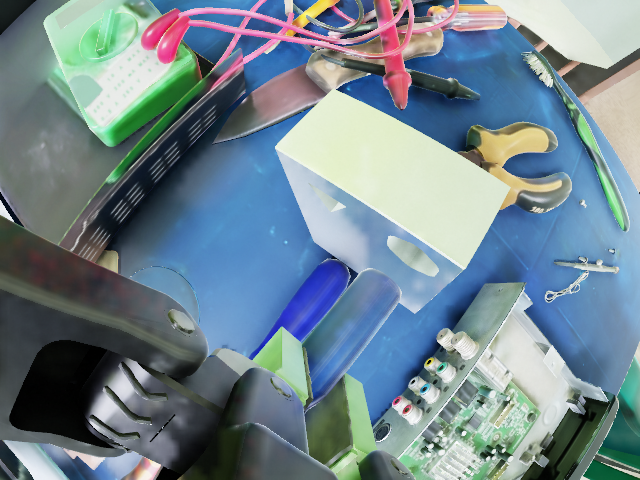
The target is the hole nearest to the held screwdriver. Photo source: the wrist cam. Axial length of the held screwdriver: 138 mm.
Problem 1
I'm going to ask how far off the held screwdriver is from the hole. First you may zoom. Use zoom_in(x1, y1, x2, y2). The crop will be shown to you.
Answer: zoom_in(290, 200, 470, 380)
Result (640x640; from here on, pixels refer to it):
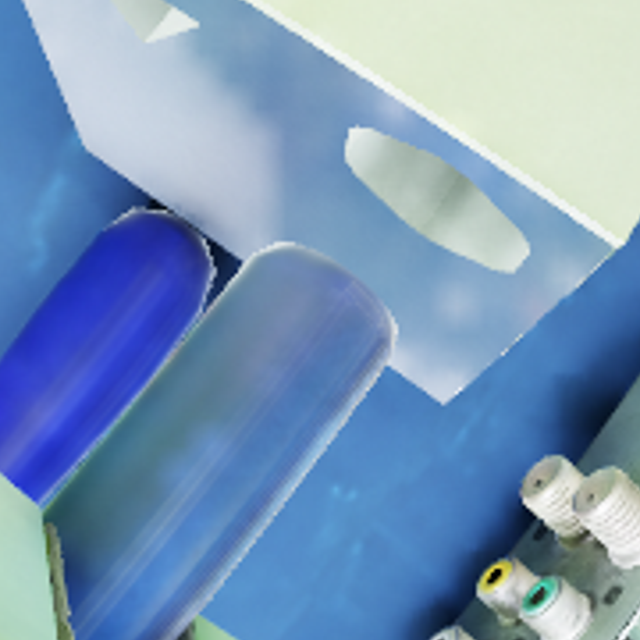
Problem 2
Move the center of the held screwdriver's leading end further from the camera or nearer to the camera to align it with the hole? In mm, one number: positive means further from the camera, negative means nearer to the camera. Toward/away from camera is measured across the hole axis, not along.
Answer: -5
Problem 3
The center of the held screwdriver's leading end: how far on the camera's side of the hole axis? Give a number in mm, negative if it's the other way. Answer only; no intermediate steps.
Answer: -5
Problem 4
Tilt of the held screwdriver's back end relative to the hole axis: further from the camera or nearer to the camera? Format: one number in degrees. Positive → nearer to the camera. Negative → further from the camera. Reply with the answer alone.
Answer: 8
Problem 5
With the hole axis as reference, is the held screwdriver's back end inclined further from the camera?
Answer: No
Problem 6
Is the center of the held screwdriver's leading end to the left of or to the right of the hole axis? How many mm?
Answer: Left, 2 mm
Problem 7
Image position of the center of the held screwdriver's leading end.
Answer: [338, 286]
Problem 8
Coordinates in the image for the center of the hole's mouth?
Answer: [433, 202]
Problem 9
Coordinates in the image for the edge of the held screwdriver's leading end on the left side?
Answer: [275, 239]
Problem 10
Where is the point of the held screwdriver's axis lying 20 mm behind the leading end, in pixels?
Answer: [201, 465]
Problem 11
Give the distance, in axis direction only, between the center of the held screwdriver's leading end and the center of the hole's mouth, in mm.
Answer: 10 mm
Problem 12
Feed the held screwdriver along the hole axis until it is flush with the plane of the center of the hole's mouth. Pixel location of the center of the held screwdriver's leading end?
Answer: [401, 199]
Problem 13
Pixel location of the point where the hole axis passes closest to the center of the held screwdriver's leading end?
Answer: [369, 293]
